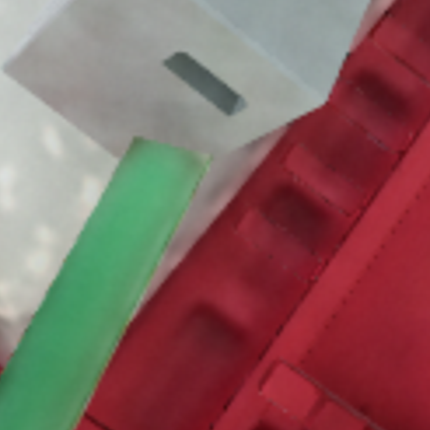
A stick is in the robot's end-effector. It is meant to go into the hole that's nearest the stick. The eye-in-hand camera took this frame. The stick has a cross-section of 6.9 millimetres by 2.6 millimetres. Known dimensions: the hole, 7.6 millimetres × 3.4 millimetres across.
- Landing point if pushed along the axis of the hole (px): x=192, y=120
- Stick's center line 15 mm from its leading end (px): x=102, y=289

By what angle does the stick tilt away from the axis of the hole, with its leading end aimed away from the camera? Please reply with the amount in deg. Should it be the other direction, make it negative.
1

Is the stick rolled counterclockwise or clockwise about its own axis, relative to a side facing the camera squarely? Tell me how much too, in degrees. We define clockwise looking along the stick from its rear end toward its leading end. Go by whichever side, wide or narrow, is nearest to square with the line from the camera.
6 deg counterclockwise
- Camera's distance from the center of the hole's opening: 8.0 cm
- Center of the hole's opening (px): x=205, y=83
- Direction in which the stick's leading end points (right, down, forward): [0.44, -0.68, 0.58]

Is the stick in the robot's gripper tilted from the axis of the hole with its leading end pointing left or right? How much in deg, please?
0 deg

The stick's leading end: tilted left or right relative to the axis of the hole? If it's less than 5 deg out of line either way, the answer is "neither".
neither
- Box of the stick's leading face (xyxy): [146, 126, 212, 166]
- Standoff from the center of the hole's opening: 3 mm

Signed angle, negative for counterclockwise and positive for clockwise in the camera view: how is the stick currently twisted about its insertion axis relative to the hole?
-24°

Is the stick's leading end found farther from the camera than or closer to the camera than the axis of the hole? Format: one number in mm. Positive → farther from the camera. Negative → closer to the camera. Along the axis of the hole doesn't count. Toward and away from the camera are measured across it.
6

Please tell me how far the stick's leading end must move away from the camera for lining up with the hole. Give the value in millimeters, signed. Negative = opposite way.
-6
